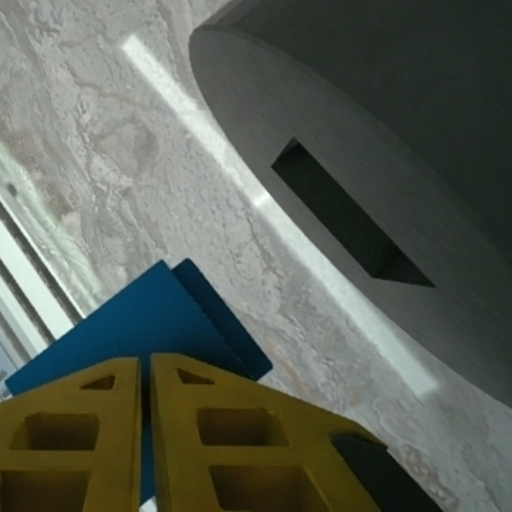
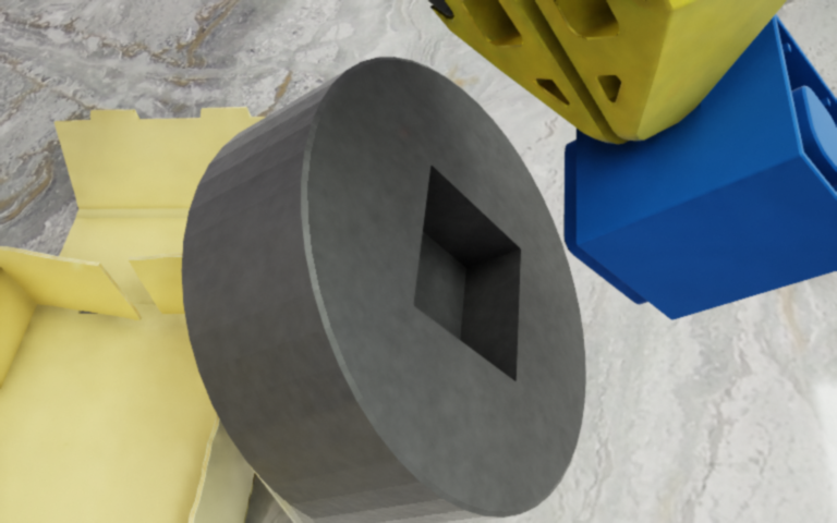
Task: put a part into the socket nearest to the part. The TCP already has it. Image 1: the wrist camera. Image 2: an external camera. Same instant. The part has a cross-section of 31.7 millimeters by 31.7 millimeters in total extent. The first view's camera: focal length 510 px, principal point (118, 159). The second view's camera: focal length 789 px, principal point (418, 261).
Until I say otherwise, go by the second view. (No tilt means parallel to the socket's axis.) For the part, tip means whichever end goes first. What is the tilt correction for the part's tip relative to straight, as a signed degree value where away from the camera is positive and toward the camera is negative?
-5.4°
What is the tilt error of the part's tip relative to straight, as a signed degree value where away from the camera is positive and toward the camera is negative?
+5.4°
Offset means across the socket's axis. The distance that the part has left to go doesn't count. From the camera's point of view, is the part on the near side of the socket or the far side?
The near side.
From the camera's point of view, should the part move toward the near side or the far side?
Toward the far side.
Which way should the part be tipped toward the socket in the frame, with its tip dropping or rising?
rising
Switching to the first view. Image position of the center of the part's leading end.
(224, 308)
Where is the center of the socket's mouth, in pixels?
(337, 215)
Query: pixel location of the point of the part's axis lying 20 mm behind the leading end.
(151, 366)
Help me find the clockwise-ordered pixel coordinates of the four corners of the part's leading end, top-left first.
(188, 255), (278, 369), (254, 353), (184, 262)
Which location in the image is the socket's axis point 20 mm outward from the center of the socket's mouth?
(267, 272)
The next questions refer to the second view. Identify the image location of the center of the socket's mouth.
(473, 273)
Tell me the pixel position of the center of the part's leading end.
(603, 224)
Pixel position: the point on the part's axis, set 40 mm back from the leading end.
(810, 139)
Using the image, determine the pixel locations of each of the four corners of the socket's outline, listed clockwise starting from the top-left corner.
(431, 164), (520, 248), (516, 382), (413, 305)
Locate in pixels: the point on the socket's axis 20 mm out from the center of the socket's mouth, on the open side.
(552, 246)
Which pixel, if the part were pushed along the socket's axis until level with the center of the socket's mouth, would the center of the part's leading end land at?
(469, 270)
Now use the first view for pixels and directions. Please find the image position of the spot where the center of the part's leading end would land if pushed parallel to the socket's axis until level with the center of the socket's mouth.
(338, 214)
